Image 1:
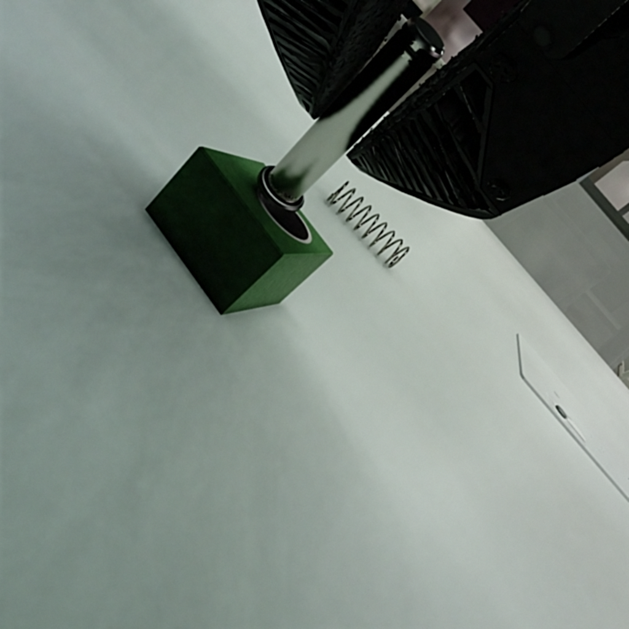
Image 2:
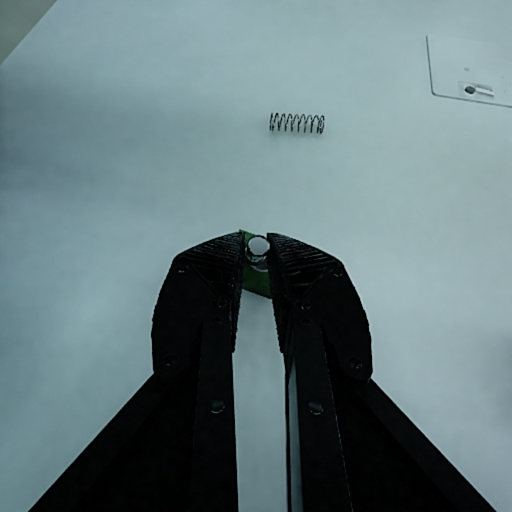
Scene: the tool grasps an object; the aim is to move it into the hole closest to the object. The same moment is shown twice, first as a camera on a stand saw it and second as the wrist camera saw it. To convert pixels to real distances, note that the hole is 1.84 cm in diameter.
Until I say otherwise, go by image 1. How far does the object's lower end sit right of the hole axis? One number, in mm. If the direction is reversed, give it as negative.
-6

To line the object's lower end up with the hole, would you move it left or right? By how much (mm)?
6 mm right

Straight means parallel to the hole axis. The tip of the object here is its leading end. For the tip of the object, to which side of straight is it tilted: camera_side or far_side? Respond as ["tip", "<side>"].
["tip", "far_side"]
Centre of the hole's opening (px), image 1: (285, 215)
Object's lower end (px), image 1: (279, 191)
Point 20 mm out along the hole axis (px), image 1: (335, 165)
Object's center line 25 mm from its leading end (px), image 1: (334, 132)
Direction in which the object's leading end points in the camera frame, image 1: [-0.60, 0.45, 0.66]
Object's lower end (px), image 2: (254, 254)
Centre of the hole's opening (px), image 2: (263, 257)
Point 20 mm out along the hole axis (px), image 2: (265, 244)
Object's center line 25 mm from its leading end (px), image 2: (256, 251)
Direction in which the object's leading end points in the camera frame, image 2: [-0.03, 0.06, 1.00]
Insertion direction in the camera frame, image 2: [-0.03, 0.39, 0.92]
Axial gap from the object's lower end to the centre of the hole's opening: 4 mm
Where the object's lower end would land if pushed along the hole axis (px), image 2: (254, 256)
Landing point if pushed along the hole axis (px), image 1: (270, 199)

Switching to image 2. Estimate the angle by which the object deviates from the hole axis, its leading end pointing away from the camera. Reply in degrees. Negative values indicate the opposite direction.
19
